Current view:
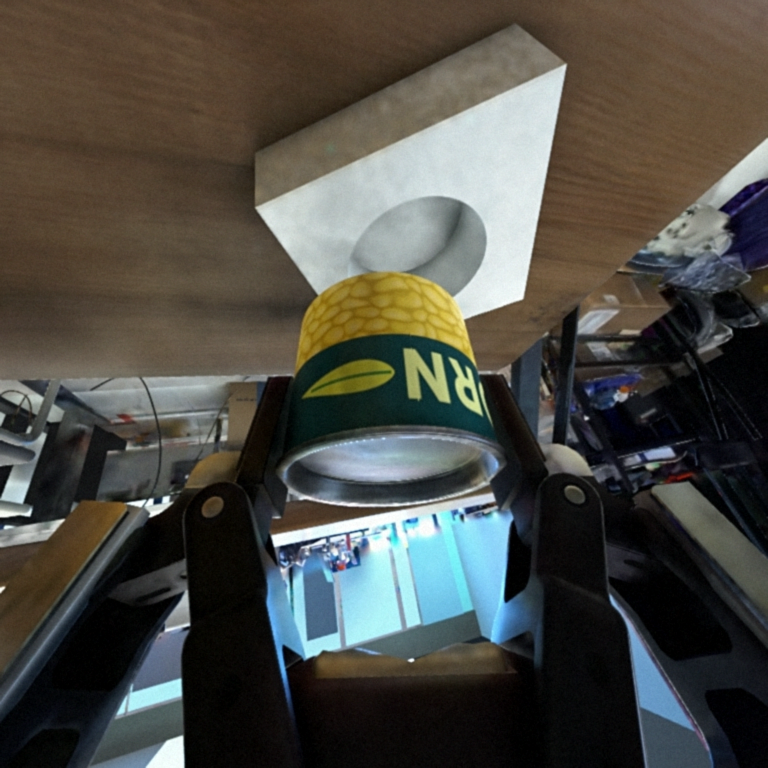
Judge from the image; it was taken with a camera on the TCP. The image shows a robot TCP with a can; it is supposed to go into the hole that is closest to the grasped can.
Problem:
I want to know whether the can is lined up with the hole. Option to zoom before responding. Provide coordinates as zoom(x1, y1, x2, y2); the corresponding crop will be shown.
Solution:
zoom(120, 90, 590, 560)
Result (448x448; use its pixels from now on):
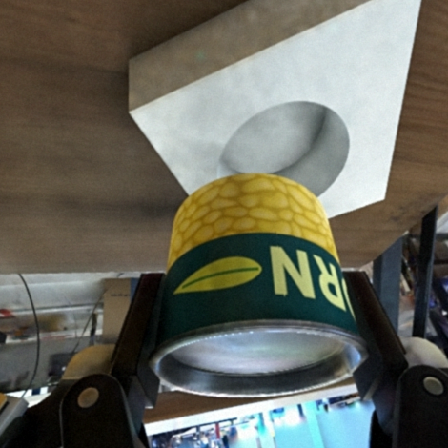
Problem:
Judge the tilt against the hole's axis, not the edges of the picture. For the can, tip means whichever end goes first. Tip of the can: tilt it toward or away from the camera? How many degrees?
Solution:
Toward, 8°
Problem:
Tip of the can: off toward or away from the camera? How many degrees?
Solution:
Away, 8°
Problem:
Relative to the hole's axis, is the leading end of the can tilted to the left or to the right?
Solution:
right
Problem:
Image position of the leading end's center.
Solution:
(250, 237)
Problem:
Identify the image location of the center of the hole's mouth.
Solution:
(283, 169)
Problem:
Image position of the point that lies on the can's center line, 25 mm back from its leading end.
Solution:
(253, 288)
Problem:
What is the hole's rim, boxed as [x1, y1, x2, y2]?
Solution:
[217, 101, 349, 214]
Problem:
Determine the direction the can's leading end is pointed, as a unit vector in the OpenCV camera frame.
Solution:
[-0.04, -0.83, 0.56]
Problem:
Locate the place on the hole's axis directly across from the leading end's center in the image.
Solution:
(304, 227)
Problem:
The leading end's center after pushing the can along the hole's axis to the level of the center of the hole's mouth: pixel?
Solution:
(236, 177)
